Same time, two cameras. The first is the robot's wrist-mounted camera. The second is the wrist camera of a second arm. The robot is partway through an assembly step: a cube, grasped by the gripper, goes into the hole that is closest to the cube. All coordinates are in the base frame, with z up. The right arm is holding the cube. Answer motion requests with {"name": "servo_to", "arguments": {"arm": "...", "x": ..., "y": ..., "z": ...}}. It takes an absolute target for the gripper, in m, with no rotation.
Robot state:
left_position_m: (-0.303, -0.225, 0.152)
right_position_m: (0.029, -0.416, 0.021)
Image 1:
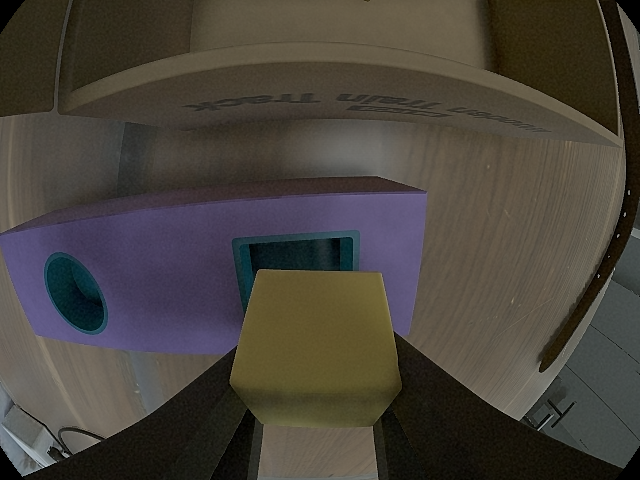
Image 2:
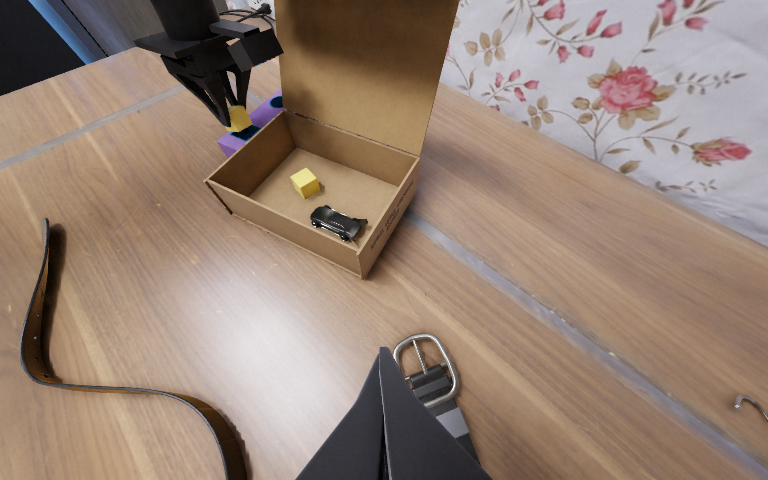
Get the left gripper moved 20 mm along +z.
{"name": "servo_to", "arguments": {"arm": "left", "x": -0.303, "y": -0.225, "z": 0.172}}
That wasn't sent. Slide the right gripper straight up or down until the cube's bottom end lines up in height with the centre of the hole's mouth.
{"name": "servo_to", "arguments": {"arm": "right", "x": 0.029, "y": -0.416, "z": 0.013}}
